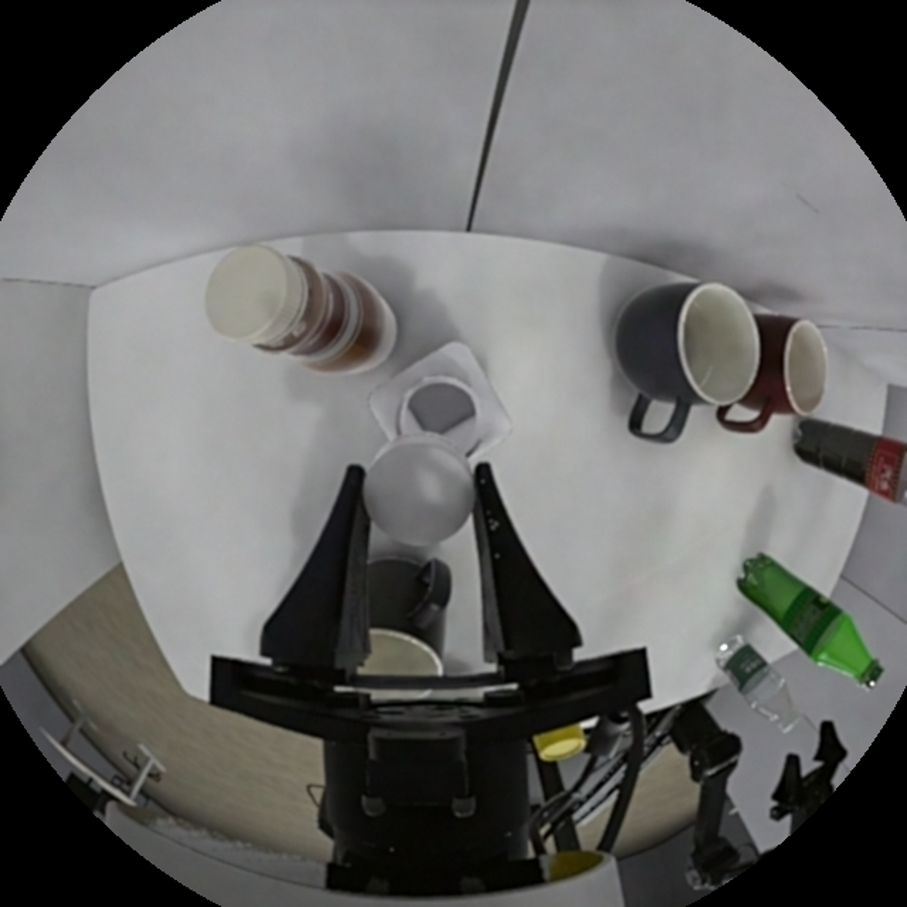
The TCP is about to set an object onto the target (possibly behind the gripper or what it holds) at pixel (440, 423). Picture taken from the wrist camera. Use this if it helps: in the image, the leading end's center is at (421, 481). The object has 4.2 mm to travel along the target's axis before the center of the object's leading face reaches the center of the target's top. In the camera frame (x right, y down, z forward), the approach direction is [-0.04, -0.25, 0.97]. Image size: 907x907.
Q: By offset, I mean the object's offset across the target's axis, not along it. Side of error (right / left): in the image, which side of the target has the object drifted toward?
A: Left
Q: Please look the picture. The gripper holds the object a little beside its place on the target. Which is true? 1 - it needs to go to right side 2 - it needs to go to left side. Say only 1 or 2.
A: 1
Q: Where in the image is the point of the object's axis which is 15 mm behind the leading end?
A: (418, 496)
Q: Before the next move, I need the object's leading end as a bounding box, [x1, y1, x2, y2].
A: [370, 431, 472, 527]
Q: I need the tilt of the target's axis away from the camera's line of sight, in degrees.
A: 9°
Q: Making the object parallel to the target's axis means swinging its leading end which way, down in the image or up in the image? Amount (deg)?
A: Down, 1°
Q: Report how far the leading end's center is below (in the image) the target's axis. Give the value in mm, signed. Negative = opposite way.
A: 23
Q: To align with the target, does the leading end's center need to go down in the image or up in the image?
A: Up
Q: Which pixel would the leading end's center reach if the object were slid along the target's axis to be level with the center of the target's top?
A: (421, 478)
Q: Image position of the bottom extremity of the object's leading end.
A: (422, 527)
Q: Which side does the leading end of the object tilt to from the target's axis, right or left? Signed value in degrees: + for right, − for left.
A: 0
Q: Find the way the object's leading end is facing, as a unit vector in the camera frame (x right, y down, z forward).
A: [-0.04, -0.27, 0.96]
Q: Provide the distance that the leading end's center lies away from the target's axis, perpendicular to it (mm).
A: 24 mm
